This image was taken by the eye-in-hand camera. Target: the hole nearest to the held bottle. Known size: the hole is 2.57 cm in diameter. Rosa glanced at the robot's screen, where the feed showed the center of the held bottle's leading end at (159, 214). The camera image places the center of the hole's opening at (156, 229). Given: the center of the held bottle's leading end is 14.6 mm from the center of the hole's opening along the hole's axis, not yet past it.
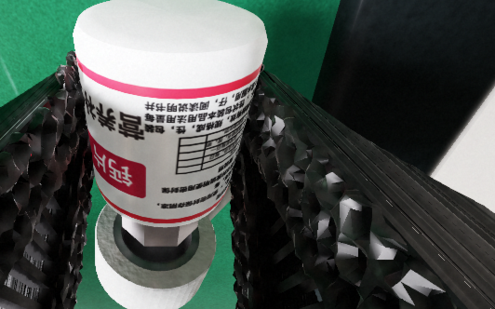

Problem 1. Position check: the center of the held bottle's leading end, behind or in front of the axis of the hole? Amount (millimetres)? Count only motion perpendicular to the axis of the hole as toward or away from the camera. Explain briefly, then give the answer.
Leading end at (159, 214), hole at (156, 229)
Gap along the axis ≈ 14.6 mm
Pushed straight in, it lands at (153, 240)
Its miss has a component of 10.9 px toward the viewer
Scale that way ≈ 2.39 px/mm
Offset = 10.9 / 2.39 = 4.6 mm
=> in front, 4.6 mm

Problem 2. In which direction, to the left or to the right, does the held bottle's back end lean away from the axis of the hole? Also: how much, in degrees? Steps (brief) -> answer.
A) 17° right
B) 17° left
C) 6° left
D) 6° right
Leading end at (159, 214)
50 mm back along its center line: (168, 61)
If it were straight, that would be at (193, 63)
The difference has a component of 25.5 px to the left
At about 4.89 px/mm, that's 25.5 / 4.89 = 5.2 mm
Its back end leans asin(5.2 / 50) = 6° that way, so its leading end points to the right
=> C
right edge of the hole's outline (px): (191, 238)
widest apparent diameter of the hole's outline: 71 px
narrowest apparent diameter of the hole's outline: 60 px
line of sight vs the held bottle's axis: 38°
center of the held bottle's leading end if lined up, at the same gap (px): (162, 203)
